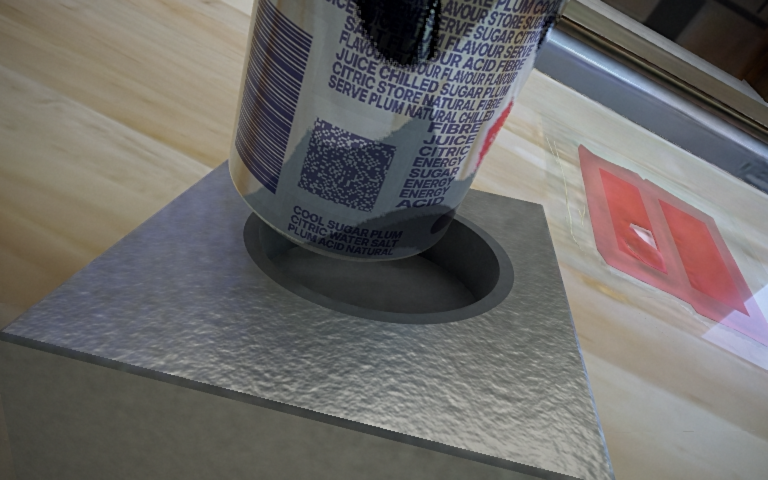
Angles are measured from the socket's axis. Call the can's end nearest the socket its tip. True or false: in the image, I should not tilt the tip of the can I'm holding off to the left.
True

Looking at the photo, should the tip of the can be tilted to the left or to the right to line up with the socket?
To the right.

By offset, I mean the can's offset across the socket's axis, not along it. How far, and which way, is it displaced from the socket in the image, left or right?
11.7 mm left

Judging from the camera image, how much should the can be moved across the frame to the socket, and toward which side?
11.7 mm toward the right

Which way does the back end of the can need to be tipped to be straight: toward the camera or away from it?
The back end needs to be tipped away from the camera.

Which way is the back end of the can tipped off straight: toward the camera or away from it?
The back end is tipped toward the camera.

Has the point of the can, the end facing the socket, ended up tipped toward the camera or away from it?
Away from it

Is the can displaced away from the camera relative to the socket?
Yes
